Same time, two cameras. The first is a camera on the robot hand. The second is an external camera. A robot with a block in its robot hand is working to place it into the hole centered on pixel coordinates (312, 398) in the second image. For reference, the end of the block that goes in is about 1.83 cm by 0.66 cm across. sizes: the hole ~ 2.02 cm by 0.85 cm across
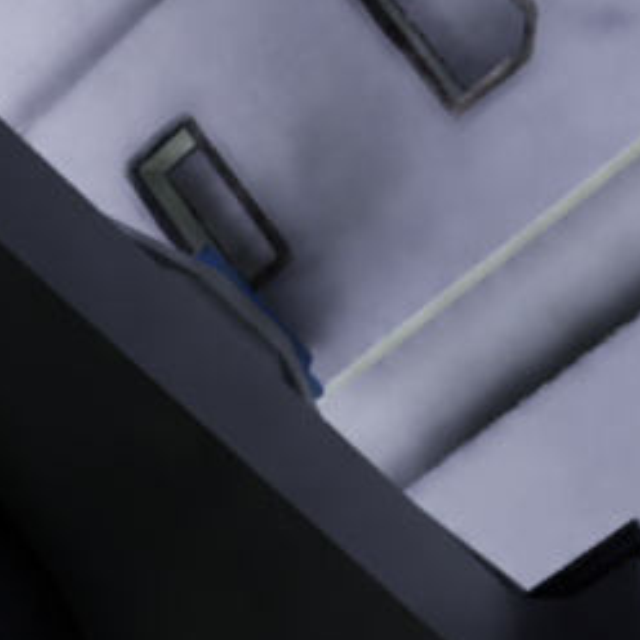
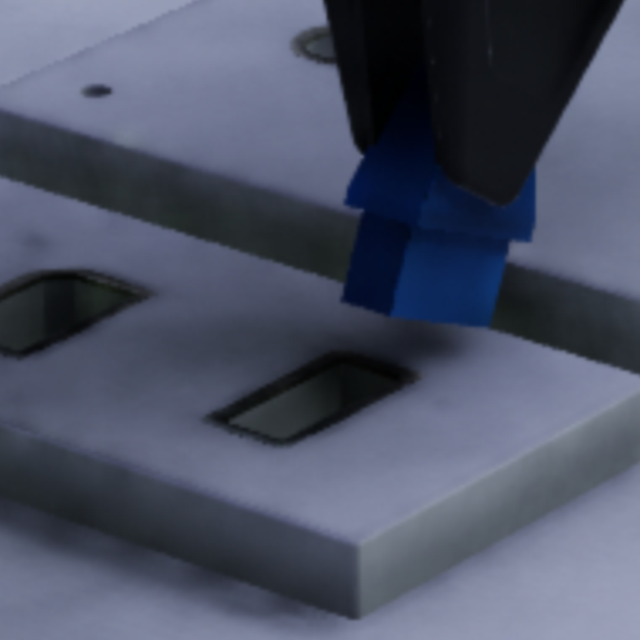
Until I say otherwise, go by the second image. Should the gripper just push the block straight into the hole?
No. Tilt the block's back end 14° left and 19° to the near side, pivoting on its leading end. Shift the block 11 mm left and 9 mm to the near side. Then slide it straight in.
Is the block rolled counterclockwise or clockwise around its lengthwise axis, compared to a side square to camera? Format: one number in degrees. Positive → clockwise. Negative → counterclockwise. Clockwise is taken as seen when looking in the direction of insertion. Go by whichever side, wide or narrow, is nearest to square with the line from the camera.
+35
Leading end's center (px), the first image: (240, 317)
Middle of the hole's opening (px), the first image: (205, 212)
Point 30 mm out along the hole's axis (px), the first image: (92, 202)
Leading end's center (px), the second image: (415, 315)
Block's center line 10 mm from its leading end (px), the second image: (438, 222)
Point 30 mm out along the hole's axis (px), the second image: (310, 127)
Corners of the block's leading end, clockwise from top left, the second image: (339, 301), (439, 313), (489, 329), (390, 317)
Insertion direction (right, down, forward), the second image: [0.02, 0.92, 0.40]
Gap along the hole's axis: 5 mm
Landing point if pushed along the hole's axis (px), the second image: (415, 360)
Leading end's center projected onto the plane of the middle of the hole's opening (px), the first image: (256, 316)
